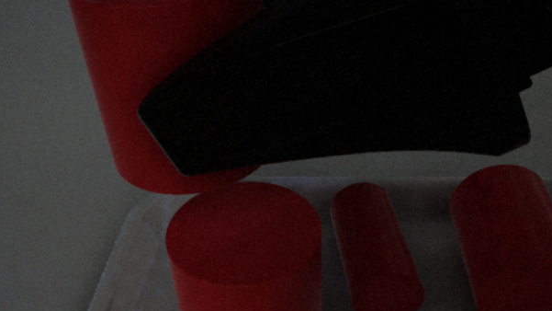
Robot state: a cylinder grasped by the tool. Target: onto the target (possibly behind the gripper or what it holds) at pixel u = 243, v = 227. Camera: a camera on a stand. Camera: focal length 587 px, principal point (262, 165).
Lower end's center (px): (195, 145)
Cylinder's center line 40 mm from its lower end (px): (169, 7)
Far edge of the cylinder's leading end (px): (192, 105)
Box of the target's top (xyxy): [164, 180, 320, 286]
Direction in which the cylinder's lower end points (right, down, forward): [0.09, 0.81, 0.58]
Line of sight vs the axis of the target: 48.7°
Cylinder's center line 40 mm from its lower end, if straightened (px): (174, 6)
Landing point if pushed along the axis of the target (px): (204, 207)
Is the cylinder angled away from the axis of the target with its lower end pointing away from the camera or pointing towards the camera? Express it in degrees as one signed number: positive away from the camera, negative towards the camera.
0.1
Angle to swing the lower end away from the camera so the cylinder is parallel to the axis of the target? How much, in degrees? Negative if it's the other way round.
-0.1
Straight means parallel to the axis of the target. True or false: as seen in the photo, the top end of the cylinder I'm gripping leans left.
True
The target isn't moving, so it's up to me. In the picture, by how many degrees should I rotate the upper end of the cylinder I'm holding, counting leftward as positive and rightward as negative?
-1.7°
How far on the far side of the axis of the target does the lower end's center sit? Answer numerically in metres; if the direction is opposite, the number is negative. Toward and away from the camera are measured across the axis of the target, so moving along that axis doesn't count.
0.012
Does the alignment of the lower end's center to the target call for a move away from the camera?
No
